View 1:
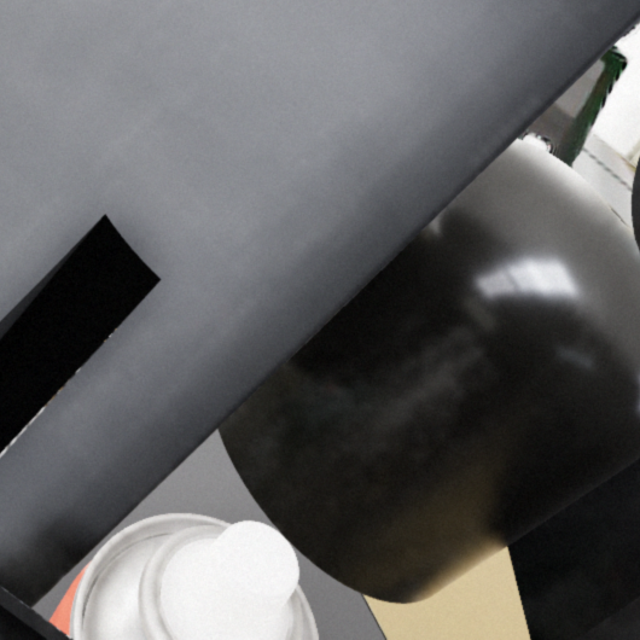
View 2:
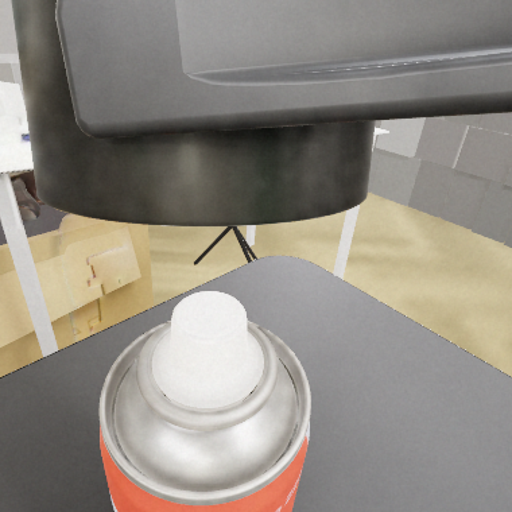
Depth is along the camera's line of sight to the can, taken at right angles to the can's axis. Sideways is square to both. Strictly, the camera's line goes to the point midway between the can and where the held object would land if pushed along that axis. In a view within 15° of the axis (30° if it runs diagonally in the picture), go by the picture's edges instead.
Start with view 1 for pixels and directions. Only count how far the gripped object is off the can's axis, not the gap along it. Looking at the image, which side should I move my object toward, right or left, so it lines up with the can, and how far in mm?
Right, 1.5 mm
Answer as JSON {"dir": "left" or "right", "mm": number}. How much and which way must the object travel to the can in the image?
{"dir": "right", "mm": 1.5}
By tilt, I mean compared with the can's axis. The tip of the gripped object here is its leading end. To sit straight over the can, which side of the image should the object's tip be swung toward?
Right
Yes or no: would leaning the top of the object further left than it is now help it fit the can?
yes
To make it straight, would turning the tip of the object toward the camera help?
No
